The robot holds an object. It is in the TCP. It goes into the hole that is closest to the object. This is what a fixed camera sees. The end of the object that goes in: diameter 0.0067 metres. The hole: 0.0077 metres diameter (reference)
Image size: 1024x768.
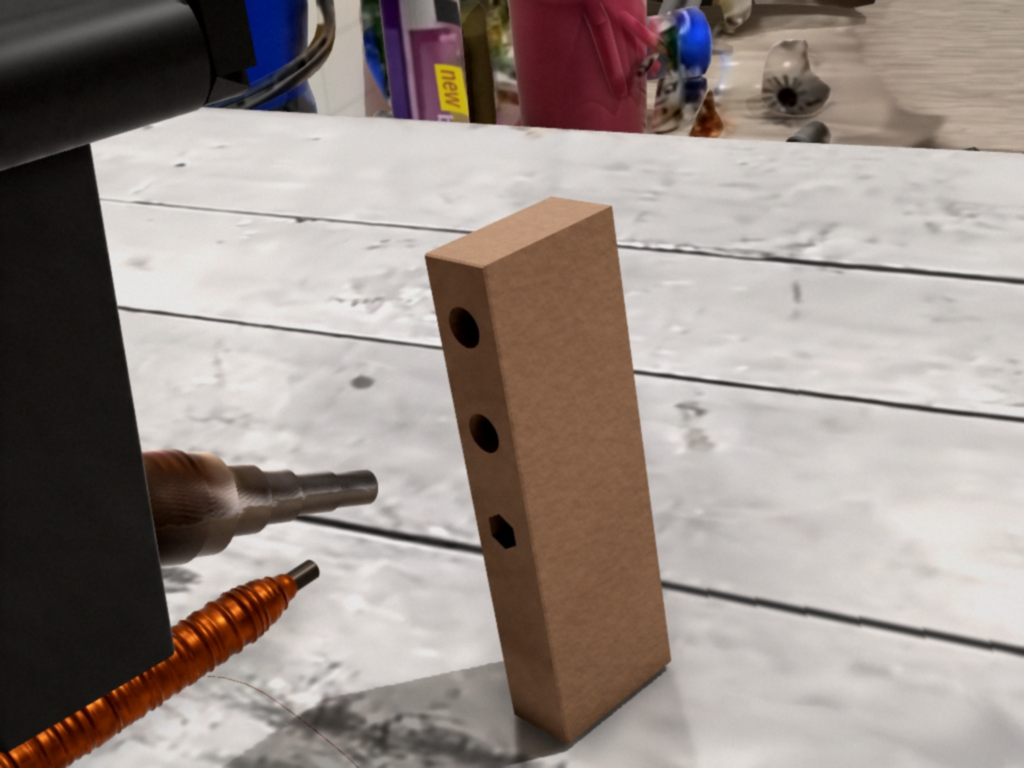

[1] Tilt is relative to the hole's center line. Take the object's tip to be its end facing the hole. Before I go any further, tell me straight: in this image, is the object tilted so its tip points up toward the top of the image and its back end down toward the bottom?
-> No
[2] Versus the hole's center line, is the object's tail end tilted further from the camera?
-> No
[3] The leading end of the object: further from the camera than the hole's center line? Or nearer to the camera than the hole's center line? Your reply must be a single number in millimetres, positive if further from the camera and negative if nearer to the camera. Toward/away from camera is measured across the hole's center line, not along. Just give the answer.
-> -1.8
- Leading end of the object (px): [369, 486]
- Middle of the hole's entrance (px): [483, 433]
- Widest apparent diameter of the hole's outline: 43 px
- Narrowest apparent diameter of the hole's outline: 24 px
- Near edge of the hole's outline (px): [494, 427]
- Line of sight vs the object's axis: 47°
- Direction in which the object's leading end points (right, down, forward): [0.65, -0.02, 0.76]
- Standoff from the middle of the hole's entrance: 26.1 mm
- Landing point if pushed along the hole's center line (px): [483, 421]
